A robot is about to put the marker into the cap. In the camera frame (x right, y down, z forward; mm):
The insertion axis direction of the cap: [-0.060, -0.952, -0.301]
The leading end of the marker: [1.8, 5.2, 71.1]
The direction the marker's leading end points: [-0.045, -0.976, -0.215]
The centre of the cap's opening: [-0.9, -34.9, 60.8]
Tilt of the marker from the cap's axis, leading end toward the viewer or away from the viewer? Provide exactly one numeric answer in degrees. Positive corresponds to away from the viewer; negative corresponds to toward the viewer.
+5.1

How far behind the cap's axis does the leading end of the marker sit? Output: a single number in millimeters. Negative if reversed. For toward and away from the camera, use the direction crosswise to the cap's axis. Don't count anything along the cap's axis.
-2.3

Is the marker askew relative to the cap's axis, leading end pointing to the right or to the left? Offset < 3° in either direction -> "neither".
neither
